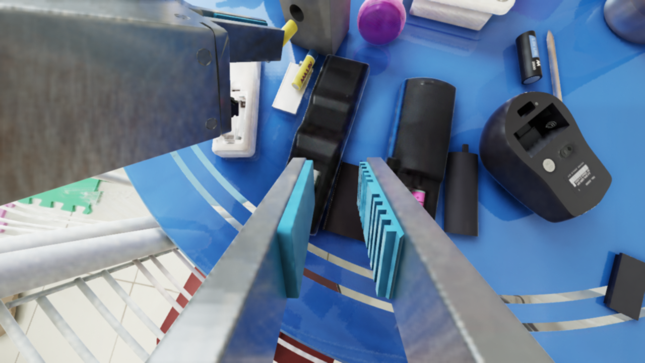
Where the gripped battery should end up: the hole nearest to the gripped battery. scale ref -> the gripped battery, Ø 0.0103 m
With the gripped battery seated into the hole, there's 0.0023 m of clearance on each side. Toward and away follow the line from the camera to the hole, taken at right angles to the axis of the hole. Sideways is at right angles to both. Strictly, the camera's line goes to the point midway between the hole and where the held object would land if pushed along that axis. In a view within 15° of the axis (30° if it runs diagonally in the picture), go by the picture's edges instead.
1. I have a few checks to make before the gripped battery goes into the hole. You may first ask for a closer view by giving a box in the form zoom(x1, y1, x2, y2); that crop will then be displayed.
zoom(250, 0, 350, 100)
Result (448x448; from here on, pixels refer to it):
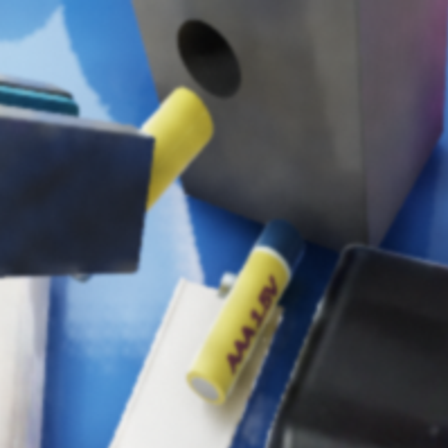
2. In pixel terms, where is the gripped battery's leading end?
(194, 113)
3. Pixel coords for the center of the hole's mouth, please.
(209, 60)
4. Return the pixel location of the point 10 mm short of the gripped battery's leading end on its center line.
(165, 146)
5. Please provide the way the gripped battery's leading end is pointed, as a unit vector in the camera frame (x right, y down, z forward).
[0.57, -0.81, 0.16]
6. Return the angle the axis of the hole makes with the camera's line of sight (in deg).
51
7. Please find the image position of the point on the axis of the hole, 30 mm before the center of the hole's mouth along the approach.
(138, 174)
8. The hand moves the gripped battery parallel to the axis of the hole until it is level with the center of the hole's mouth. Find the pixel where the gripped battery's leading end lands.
(214, 80)
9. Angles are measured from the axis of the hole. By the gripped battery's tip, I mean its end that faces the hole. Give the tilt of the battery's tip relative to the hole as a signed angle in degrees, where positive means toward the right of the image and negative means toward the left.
+7°
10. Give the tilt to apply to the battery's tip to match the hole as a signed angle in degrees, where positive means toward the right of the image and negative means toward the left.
-7°
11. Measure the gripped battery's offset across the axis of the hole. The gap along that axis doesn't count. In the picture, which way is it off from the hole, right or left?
right
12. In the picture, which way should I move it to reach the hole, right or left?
left
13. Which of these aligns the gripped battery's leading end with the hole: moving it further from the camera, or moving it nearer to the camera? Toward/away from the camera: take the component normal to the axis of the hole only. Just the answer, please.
nearer
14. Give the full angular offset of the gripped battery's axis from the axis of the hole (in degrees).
8
